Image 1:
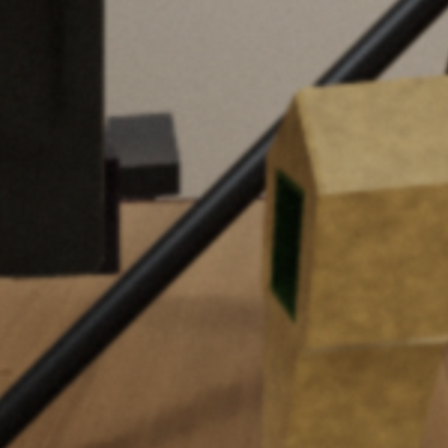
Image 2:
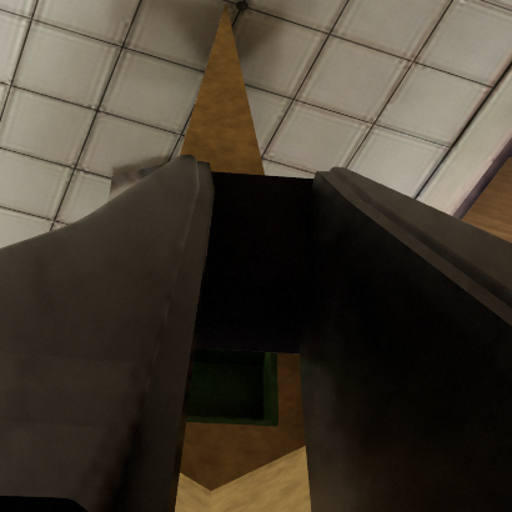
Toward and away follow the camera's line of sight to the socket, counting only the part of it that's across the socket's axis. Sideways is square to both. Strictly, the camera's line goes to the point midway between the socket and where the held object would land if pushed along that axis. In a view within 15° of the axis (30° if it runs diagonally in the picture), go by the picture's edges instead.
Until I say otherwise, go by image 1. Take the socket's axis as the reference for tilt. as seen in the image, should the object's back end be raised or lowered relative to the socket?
it should be lowered.

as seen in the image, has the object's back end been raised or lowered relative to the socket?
it's been raised.

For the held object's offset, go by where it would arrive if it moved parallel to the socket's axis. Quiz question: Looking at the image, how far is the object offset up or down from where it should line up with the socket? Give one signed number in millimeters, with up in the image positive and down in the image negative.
+5 mm

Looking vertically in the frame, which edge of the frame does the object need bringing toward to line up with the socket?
The bottom edge
